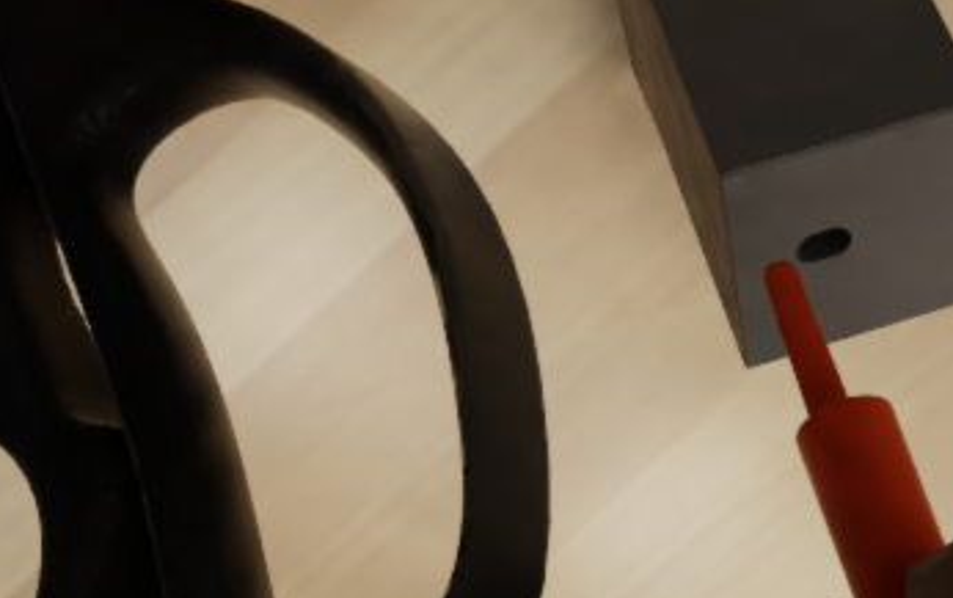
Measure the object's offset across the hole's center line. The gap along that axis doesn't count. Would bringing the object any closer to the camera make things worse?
Yes
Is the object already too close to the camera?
Yes
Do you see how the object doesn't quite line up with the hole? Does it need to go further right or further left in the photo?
It needs to go further right.
